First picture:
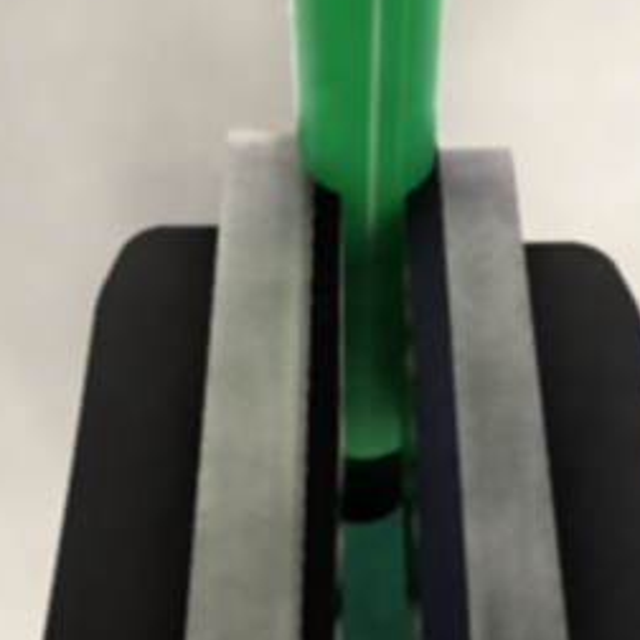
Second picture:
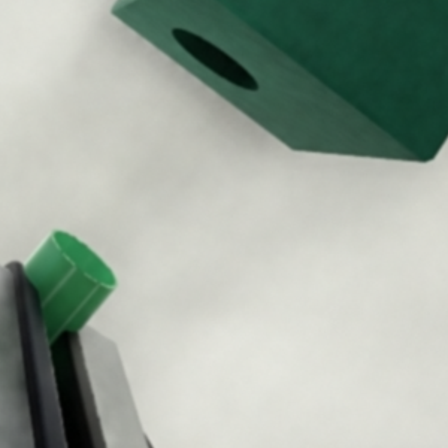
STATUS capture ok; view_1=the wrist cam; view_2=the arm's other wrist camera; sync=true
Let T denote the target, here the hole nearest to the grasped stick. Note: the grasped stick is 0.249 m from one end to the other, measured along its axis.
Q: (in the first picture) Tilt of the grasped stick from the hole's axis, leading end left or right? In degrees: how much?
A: 0°
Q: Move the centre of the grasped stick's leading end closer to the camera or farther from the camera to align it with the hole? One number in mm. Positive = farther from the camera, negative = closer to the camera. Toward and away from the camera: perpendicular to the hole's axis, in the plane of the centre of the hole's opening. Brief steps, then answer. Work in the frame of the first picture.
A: The first picture: leading end at [364, 413], hole at [358, 471]
The second picture: leading end at [84, 258], hole at [214, 59]
Let g be the gap along the axis, d the offset away from the first picture's camera, and s the offset to the right in the first picture
s ≈ 0.4 mm
In the first picture it looks 4.3 mm out along the axis: 0.29 g + 0.96 d - 0.01 s = 4.3
In the second picture it looks 21.8 mm out along the axis: 0.98 g + 0.2 d - 0.08 s = 21.8
Solving: g = 22.8 mm, d = -2.4 mm
So: 2.4
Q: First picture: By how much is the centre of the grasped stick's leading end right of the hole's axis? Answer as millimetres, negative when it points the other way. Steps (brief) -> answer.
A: Leading end at [364, 413], hole at [358, 471]
Gap along the axis ≈ 22.9 mm
Pushed straight in, it lands at [361, 497]
Its miss has a component of 4.3 px right
Scale that way ≈ 10.87 px/mm
Offset = 4.3 / 10.87 = 0.4 mm
So: 0.4
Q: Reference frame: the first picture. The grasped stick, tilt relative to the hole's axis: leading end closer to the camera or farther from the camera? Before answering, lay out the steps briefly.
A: If it were straight, the grasped stick would be seen about 20° from end-on
It's seen about 36° from end-on
Its tail end leans 36 - 20 = 16° farther from the camera, so its leading end points closer to the camera
So: Closer
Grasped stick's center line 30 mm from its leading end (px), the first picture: [374, 103]
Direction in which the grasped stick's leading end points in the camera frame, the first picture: [-0.06, 0.61, 0.79]
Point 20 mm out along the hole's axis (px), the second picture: [97, 229]
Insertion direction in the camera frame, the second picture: [0.57, -0.82, 0.12]
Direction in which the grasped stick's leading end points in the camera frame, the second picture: [0.64, -0.75, -0.14]
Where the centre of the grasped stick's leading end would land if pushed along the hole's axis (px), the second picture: [222, 58]
